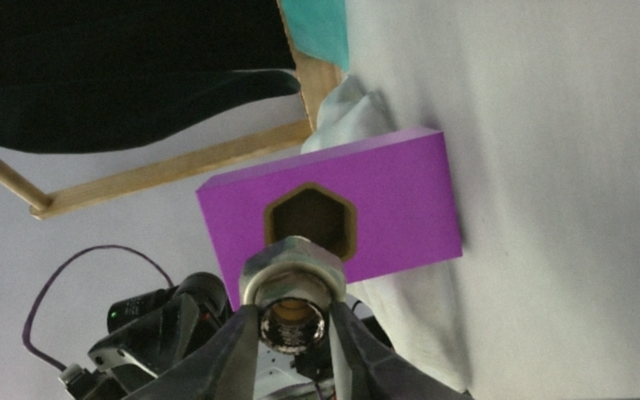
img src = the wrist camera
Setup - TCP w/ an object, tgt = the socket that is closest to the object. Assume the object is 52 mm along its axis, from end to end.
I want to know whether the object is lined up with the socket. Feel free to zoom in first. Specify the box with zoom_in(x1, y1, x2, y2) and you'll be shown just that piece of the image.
zoom_in(160, 150, 390, 380)
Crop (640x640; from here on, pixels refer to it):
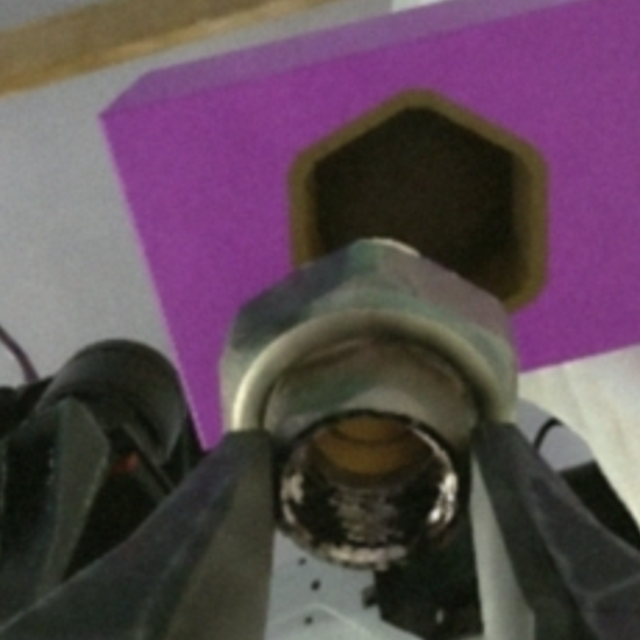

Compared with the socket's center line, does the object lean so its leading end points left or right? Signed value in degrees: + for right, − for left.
+1

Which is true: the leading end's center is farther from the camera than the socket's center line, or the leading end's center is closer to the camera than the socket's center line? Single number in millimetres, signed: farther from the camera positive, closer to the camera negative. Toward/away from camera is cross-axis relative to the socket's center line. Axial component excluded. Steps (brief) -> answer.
Leading end at [375, 289], socket at [419, 228]
Gap along the axis ≈ 27.2 mm
Pushed straight in, it lands at [376, 236]
Its miss has a component of 5.8 px farther from the camera
Scale that way ≈ 5.05 px/mm
Offset = 5.8 / 5.05 = 1.1 mm
Final answer: +1.1

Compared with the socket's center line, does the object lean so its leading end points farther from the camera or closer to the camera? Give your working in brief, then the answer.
Leading end at [375, 289]
50 mm back along its center line: [369, 482]
If it were straight, that would be at [375, 436]
The difference has a component of 47.5 px farther from the camera
At about 7.32 px/mm, that's 47.5 / 7.32 = 6.5 mm
Its tail end leans asin(6.5 / 50) = 7° that way, so its leading end points closer to the camera
Final answer: closer

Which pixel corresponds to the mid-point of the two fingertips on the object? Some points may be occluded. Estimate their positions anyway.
[370, 411]

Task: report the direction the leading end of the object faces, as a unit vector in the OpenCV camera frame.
[-0.04, -0.36, 0.93]

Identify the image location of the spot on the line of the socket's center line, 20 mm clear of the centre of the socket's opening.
[423, 264]

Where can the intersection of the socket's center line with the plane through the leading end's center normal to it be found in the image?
[425, 279]
